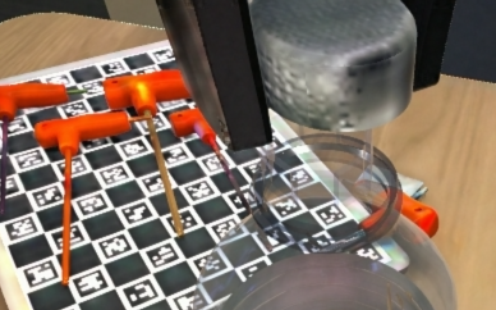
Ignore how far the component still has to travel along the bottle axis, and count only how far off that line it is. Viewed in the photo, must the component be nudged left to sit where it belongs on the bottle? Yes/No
Yes
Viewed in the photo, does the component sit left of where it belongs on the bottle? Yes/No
No
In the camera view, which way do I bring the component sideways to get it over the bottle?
To the left
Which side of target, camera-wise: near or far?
Far.
